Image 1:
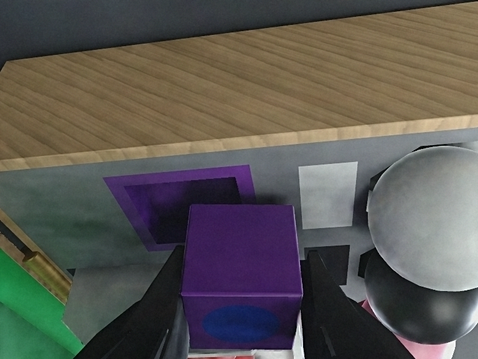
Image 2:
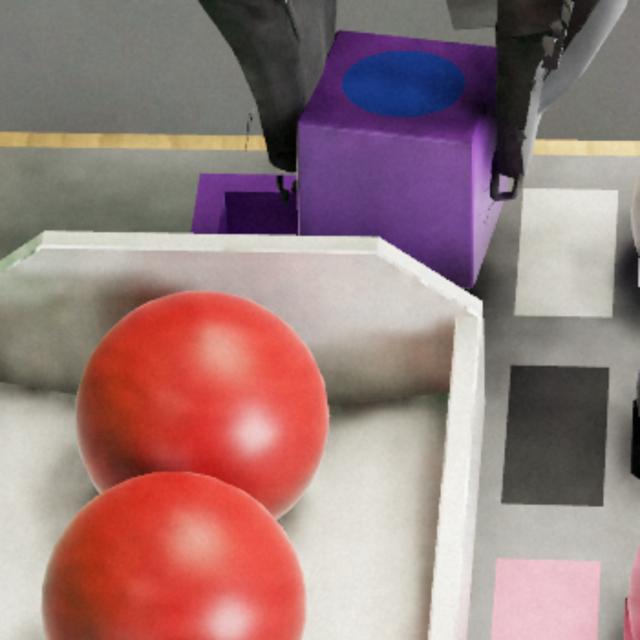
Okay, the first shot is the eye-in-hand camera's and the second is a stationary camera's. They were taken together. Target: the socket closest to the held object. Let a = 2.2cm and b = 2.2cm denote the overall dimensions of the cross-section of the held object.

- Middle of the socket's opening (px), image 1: (191,213)
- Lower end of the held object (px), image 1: (241,235)
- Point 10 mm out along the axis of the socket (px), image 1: (188,250)
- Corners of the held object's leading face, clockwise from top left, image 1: (190,202), (293,203), (286,263), (197,263)
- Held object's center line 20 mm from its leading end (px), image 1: (241,315)
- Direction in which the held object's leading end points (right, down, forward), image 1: [0.01, -0.69, 0.72]
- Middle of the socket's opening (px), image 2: (312,257)
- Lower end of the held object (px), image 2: (404,231)
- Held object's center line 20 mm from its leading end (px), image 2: (403,97)
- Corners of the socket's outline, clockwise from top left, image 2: (225,190), (421,195), (404,327), (201,320)
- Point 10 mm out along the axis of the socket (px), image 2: (309,197)
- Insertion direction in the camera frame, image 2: [0.09, 0.73, 0.68]
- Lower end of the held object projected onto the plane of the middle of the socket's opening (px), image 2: (405,267)
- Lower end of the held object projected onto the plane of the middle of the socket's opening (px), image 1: (242,213)
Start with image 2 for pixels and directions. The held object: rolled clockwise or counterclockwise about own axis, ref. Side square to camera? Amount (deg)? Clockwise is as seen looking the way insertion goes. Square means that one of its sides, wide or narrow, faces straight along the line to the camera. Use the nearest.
Clockwise, 12 deg
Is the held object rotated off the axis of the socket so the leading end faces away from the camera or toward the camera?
Toward
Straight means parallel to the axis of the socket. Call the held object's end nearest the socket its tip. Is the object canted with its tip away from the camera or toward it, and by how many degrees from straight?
Tip toward the camera, 6°
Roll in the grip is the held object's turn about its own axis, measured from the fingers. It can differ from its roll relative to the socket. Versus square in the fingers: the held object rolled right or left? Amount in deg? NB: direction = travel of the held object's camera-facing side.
0 deg
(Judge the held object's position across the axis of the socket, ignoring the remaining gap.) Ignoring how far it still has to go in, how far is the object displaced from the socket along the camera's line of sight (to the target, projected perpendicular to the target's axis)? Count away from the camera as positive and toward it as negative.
-2.8 mm
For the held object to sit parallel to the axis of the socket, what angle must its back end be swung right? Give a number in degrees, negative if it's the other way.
-2
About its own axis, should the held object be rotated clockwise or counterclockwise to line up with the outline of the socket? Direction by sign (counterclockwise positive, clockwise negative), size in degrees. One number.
7
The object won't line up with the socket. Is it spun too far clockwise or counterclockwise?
It's spun 7° too far clockwise.
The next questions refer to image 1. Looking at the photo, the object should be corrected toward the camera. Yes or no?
No
